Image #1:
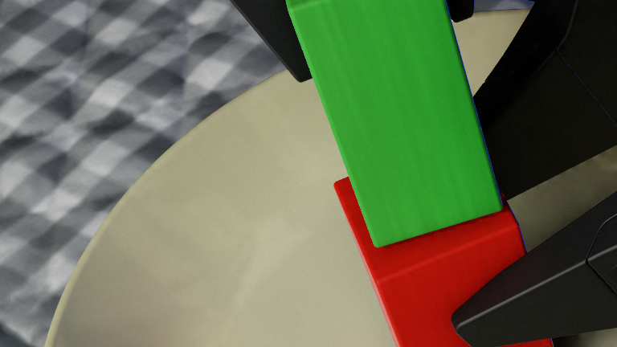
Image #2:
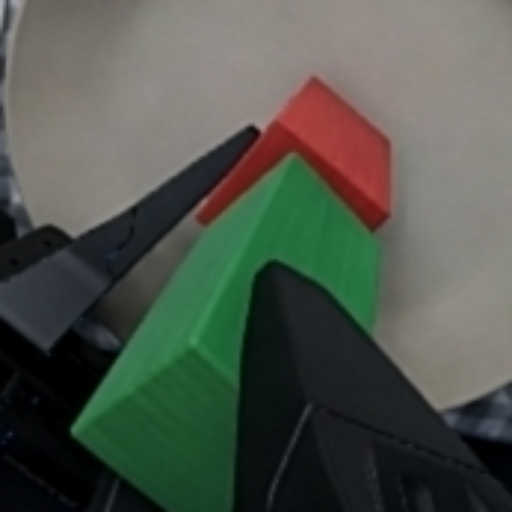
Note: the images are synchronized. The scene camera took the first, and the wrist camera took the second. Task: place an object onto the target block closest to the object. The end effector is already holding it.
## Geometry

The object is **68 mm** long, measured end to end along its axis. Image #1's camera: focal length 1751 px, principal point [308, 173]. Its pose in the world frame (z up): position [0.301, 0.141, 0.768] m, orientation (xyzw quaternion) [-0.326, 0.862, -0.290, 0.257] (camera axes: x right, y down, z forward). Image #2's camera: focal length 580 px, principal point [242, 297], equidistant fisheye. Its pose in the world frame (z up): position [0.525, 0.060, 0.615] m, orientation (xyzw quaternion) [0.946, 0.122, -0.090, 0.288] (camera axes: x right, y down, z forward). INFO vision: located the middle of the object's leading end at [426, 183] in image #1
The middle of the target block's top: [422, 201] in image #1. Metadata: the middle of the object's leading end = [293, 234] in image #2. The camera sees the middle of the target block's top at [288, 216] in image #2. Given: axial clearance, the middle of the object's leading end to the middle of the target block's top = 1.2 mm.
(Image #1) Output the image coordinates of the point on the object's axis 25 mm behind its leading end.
[399, 101]
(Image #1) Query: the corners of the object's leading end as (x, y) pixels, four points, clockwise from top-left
[351, 157], [474, 120], [504, 211], [375, 250]
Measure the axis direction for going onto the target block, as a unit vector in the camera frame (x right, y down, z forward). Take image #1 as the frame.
[0.25, 0.67, 0.70]
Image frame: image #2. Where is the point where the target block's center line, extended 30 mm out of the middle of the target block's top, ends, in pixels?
[259, 285]
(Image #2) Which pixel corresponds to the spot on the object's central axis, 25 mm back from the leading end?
[271, 292]
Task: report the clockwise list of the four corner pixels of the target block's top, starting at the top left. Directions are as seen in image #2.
[276, 116], [392, 215], [298, 304], [191, 219]
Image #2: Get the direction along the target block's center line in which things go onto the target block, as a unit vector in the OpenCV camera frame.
[0.24, -0.52, 0.82]
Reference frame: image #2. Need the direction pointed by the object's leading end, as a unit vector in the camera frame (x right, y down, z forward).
[0.24, -0.52, 0.82]
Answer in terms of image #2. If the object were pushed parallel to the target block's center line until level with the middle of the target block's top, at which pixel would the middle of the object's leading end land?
[294, 232]
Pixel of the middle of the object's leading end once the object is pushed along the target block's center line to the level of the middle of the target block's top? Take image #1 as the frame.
[427, 187]
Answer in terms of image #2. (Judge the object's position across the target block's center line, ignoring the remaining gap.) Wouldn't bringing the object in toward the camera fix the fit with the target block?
Yes
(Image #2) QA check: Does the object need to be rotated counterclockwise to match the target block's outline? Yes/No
Yes
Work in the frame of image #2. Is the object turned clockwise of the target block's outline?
Yes.
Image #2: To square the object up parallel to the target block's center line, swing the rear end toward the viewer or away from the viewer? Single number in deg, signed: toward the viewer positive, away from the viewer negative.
0
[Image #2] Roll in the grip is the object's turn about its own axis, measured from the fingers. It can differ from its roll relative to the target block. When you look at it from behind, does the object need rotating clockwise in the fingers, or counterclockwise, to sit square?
counterclockwise
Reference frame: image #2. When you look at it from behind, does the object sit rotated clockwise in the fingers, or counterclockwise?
clockwise
